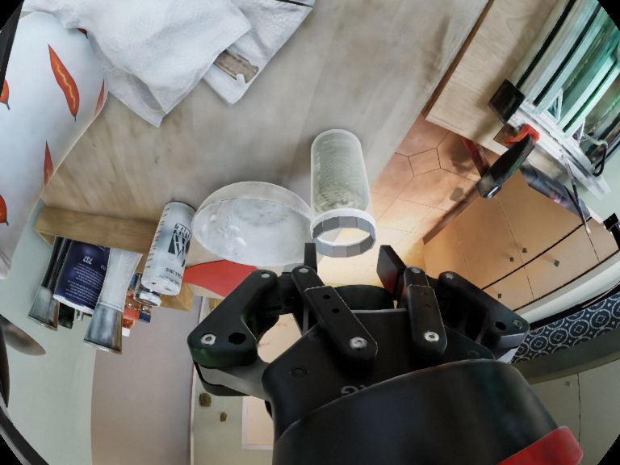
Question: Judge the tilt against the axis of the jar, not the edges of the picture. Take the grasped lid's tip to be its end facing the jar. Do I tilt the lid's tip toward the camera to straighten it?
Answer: Yes.
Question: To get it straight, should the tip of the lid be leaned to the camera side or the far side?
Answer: Lean it 7° to the camera side.
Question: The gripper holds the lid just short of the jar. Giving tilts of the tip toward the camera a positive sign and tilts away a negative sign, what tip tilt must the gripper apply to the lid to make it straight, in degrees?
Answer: +7°
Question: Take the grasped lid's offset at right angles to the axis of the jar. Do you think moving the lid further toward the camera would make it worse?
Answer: Yes
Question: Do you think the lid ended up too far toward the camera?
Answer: Yes
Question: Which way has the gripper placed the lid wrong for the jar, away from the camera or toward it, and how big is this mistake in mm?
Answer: Toward the camera, 5 mm.
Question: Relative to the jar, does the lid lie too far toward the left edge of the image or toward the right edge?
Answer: It lies too far toward the right edge.
